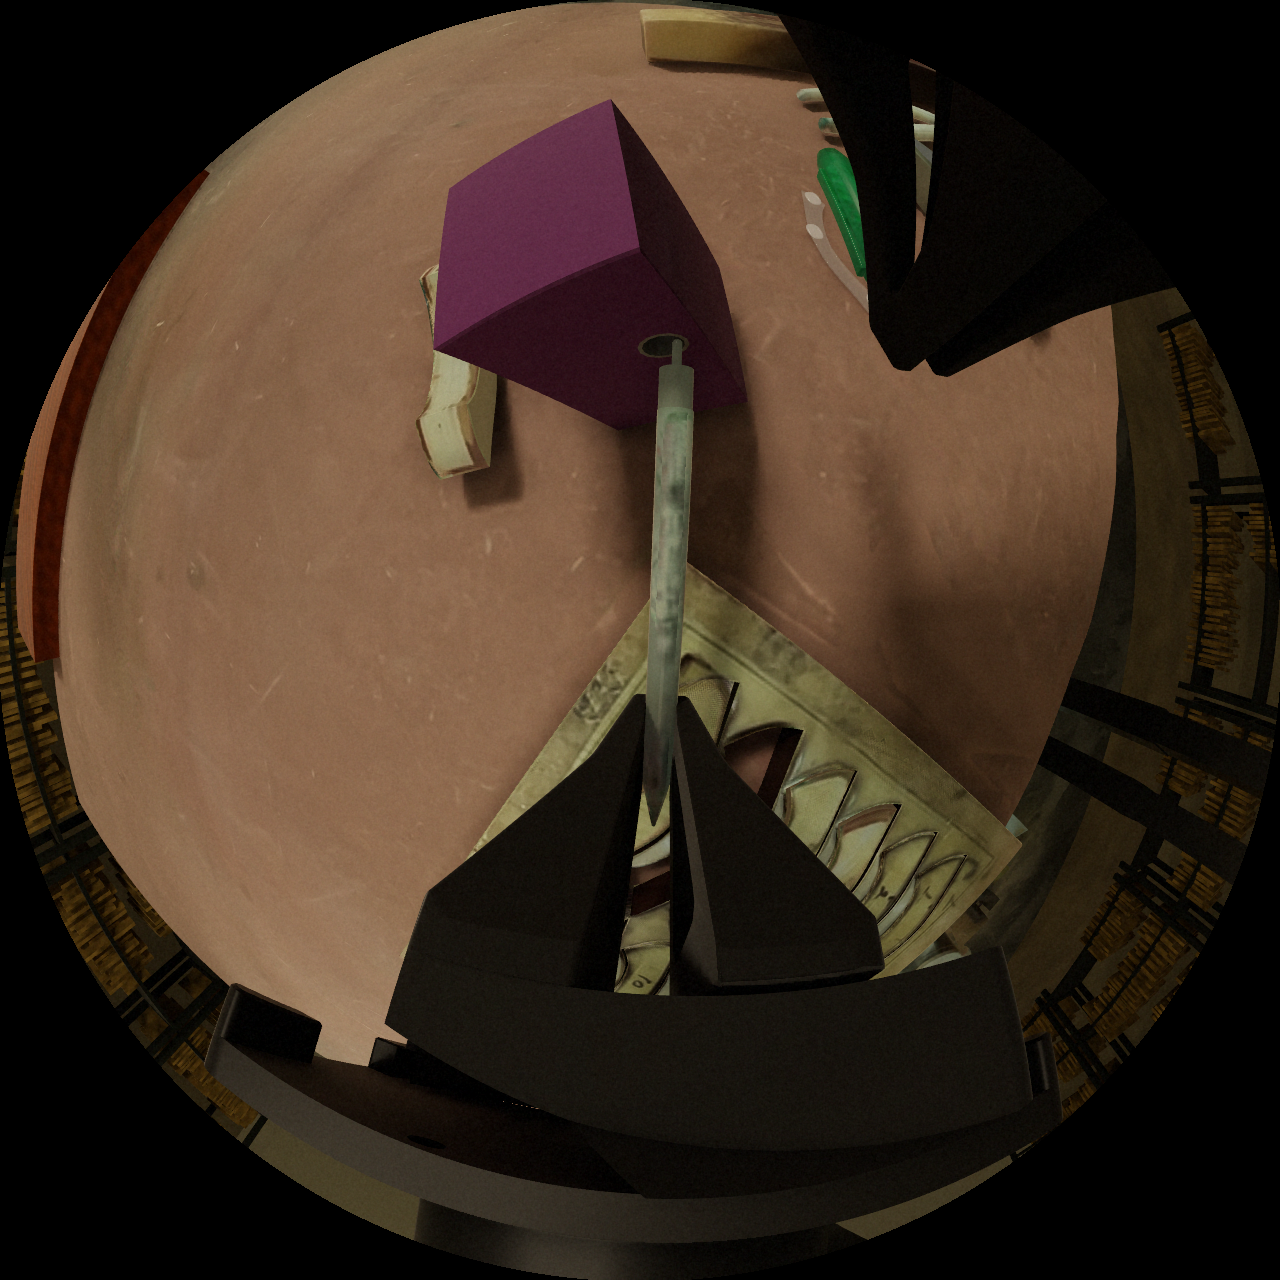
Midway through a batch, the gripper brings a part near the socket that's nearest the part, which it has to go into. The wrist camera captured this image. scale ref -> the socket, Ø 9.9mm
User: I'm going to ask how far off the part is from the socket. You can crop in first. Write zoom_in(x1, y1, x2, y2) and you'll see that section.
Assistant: zoom_in(540, 260, 820, 540)
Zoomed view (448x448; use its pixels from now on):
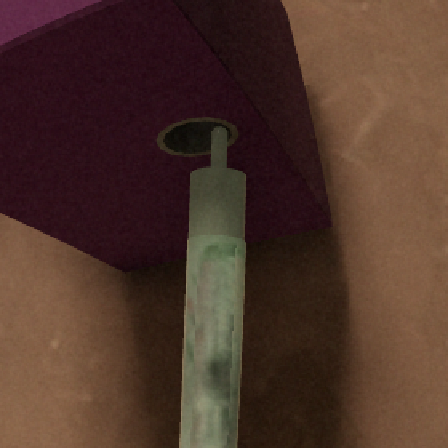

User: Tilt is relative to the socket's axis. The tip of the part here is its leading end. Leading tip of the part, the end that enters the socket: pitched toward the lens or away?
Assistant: Toward the lens

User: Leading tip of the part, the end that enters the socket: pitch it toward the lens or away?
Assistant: Away

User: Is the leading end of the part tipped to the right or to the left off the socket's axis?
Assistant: right

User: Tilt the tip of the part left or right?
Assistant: Left

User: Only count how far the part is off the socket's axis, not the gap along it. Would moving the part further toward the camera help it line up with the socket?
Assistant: No

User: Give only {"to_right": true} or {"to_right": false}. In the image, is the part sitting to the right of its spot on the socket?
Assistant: {"to_right": true}

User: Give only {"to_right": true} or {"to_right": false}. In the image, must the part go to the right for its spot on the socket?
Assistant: {"to_right": false}

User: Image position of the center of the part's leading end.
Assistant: (219, 127)

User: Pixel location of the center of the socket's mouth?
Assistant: (197, 137)

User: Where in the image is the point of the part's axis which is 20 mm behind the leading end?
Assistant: (215, 266)

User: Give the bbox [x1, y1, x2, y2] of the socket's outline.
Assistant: [163, 121, 231, 153]

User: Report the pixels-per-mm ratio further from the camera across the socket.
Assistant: 3.2

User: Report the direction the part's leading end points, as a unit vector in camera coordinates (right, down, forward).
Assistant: [0.04, -0.95, -0.30]

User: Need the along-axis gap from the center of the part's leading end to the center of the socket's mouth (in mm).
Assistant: 3

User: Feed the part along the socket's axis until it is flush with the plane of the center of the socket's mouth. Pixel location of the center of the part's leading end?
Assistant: (216, 108)

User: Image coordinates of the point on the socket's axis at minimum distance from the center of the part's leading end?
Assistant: (200, 155)

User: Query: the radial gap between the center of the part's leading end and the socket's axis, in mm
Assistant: 8

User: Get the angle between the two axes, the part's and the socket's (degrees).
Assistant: 13
